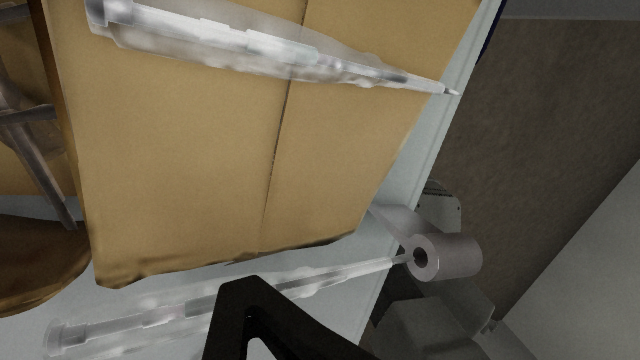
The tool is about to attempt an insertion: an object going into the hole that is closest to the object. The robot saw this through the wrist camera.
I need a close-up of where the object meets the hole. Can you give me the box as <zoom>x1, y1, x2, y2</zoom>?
<zoom>350, 190, 470, 310</zoom>
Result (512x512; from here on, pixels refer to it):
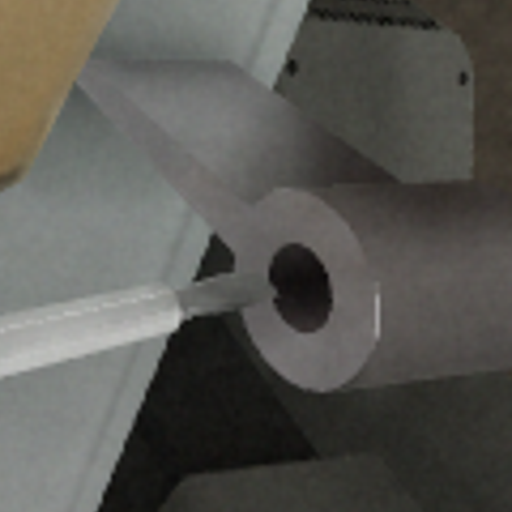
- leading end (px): (266, 283)
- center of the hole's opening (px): (299, 287)
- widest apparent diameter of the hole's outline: 93 px
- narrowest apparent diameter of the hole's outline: 61 px
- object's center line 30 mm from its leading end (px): (75, 328)
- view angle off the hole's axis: 48°
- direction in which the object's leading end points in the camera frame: [0.90, -0.04, 0.44]
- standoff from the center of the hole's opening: 13.0 mm
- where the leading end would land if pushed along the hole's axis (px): (344, 277)
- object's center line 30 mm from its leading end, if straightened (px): (64, 300)

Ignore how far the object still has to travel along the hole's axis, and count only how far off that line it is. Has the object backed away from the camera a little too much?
No

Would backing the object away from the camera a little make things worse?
No

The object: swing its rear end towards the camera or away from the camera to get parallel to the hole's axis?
away

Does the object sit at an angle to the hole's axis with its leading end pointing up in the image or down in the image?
up

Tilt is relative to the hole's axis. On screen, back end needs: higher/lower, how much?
Higher, 6°
